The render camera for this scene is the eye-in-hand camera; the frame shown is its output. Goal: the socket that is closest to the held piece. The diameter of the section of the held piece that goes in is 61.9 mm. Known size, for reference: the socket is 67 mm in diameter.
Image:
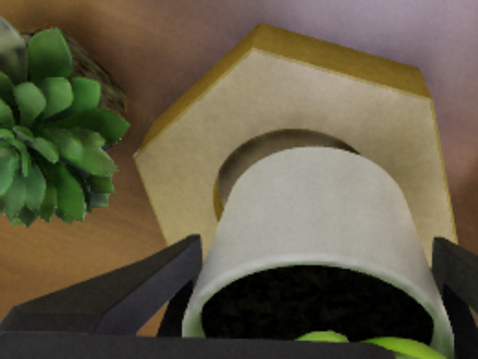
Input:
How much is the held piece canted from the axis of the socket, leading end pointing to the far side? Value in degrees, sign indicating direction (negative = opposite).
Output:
-8
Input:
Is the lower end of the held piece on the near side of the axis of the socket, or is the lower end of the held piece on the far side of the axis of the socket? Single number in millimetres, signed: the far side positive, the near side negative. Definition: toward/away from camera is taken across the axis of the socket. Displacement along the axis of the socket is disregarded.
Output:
-17.6
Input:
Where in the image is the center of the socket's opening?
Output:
x=296, y=204
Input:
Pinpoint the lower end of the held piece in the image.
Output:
x=316, y=215
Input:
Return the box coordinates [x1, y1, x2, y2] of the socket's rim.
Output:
[212, 129, 382, 271]
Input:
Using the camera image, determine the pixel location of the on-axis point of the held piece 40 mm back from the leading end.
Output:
x=315, y=318
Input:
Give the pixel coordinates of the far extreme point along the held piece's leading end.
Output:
x=312, y=276
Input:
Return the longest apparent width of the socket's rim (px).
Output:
170 px
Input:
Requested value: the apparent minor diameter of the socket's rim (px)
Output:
142 px
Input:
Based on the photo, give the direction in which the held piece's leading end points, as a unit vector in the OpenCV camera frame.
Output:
[0.09, -0.49, 0.87]
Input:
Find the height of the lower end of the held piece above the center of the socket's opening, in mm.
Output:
30.8 mm
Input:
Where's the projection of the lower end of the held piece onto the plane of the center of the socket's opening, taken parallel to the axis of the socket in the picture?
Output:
x=316, y=167
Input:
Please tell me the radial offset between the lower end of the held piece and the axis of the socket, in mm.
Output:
19.0 mm
